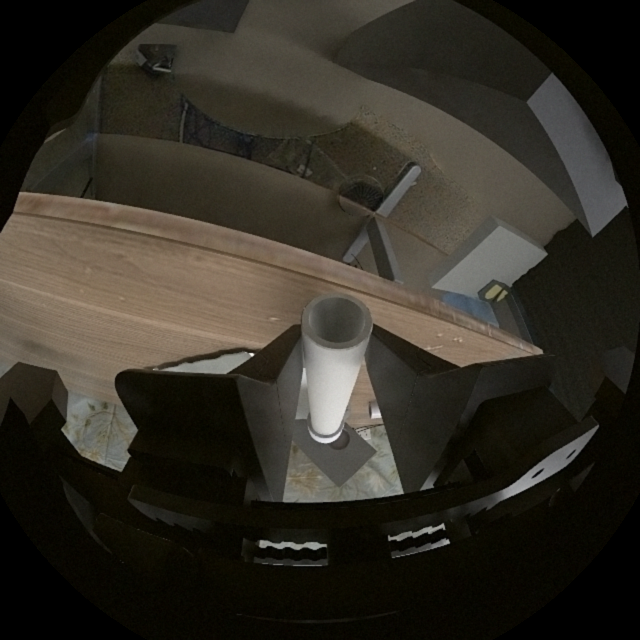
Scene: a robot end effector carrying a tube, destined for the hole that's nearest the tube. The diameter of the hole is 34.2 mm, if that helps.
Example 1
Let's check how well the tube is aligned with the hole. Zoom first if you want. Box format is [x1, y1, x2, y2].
[290, 370, 390, 470]
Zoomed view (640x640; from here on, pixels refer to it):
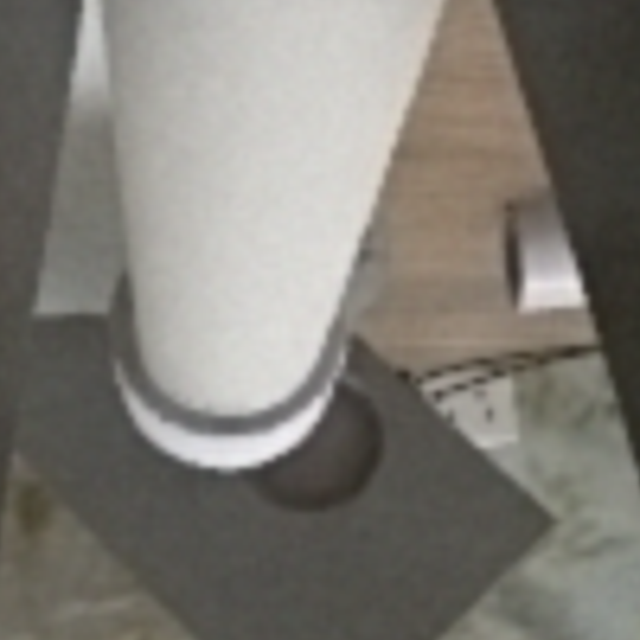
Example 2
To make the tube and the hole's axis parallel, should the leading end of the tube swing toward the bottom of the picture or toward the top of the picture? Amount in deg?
5° up
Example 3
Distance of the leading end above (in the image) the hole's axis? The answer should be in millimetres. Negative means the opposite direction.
4
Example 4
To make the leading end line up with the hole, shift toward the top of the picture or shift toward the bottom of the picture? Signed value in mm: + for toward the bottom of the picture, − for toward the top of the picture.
4
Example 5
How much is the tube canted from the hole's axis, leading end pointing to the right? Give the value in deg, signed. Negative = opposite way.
-6
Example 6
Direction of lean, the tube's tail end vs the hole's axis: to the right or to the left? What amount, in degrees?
6° right
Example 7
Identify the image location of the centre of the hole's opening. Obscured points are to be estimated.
(308, 439)
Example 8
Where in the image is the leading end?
(226, 365)
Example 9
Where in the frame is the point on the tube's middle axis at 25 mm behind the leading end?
(229, 330)
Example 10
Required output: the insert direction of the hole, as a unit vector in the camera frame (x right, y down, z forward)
[0.10, 0.51, 0.85]
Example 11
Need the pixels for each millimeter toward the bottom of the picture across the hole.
4.2
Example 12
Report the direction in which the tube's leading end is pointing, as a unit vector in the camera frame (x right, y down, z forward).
[0.00, 0.59, 0.80]
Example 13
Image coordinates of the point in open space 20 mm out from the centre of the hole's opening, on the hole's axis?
(305, 433)
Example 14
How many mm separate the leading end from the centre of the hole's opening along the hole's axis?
Unclear when looking along the axis: about 93 to 132 mm. A look from the side would settle it.
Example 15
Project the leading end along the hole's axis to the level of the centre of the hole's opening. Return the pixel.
(270, 424)
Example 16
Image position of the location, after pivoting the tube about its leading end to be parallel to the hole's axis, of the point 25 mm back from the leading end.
(211, 345)
